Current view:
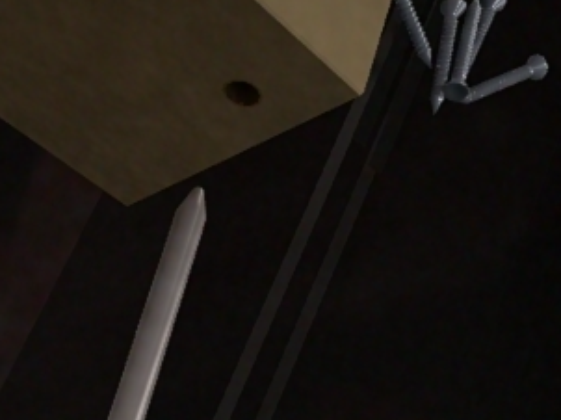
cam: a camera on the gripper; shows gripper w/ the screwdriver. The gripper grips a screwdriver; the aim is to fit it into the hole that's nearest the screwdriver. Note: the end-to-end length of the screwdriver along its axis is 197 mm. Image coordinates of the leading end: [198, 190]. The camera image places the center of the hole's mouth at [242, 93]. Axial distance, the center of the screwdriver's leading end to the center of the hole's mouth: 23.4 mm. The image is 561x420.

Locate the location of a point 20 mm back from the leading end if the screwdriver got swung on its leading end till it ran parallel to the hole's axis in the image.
[163, 295]
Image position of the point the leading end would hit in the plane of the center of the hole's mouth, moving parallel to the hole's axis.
[237, 75]
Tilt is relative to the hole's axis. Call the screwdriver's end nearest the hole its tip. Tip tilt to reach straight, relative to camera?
13° toward the camera.
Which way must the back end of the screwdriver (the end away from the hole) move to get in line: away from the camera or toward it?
Away from the camera
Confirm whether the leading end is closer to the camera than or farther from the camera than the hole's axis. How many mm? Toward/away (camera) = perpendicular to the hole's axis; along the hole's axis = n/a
4.1 mm closer
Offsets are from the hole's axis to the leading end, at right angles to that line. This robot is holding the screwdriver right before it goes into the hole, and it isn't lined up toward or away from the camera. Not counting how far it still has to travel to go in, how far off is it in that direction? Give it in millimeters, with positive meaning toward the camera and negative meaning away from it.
+4.1 mm
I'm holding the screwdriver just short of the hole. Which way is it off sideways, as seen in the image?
Left.
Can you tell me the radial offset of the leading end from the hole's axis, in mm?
4.4
